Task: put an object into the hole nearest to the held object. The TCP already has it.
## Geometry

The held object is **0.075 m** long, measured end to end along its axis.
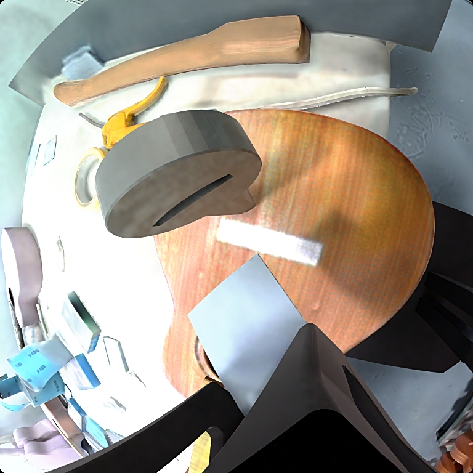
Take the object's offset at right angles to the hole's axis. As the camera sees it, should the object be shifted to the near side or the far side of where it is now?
the far side
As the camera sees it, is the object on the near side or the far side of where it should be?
the near side
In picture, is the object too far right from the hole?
No
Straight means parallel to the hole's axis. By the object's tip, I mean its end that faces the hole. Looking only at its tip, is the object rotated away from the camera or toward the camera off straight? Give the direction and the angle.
Away from the camera, 25°
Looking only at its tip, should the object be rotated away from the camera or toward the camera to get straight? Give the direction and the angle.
Toward the camera, 25°
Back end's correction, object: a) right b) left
b
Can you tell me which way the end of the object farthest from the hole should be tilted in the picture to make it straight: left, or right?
Left
